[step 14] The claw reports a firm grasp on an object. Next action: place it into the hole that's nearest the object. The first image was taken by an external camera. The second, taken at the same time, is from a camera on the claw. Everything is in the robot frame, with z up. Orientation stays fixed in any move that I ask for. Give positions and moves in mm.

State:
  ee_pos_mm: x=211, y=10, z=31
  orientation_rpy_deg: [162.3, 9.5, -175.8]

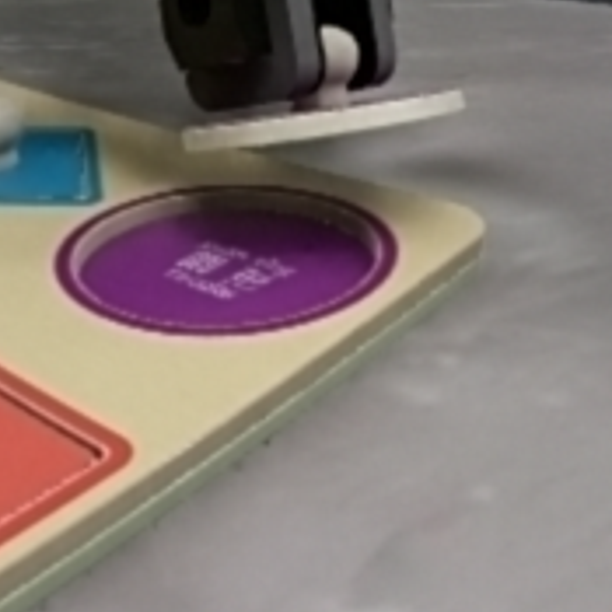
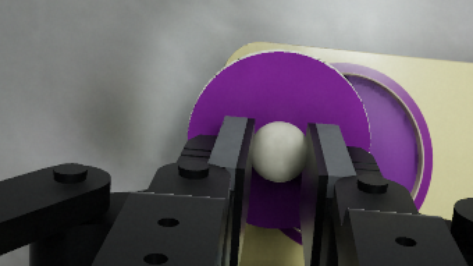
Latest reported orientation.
[162.3, 9.5, -175.8]

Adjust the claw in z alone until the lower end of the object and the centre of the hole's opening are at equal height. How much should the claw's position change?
x=0, y=0, z=-13
